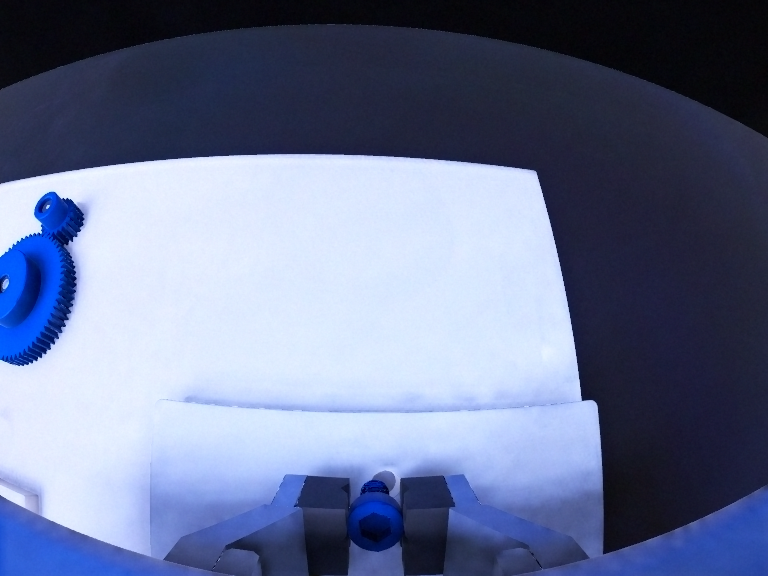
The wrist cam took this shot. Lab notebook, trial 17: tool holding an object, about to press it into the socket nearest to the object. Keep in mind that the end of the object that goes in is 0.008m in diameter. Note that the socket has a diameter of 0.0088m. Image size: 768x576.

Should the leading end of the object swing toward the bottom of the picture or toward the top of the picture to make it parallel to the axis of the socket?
Down
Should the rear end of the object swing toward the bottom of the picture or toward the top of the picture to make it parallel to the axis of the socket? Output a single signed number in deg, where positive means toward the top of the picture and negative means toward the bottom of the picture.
9
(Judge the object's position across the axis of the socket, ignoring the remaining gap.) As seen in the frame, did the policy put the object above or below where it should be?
Below
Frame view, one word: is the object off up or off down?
down
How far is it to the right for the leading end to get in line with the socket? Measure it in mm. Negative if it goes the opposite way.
4
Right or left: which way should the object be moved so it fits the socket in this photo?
right
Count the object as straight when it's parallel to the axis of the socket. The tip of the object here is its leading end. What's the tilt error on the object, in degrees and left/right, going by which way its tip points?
3° right
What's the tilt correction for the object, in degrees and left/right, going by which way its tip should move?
3° left
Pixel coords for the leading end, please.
[374, 492]
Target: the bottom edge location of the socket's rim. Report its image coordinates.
[385, 499]
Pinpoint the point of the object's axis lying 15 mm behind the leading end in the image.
[375, 508]
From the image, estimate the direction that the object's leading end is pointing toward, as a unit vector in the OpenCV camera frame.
[-0.03, 0.24, 0.97]
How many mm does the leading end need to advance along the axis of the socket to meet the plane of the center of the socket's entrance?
Unclear from nearly end-on: about 0 to 9 mm. A side view would help.
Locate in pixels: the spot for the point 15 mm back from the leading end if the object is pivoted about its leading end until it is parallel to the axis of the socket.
[378, 499]
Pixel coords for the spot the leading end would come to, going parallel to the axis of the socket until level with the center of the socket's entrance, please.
[373, 490]
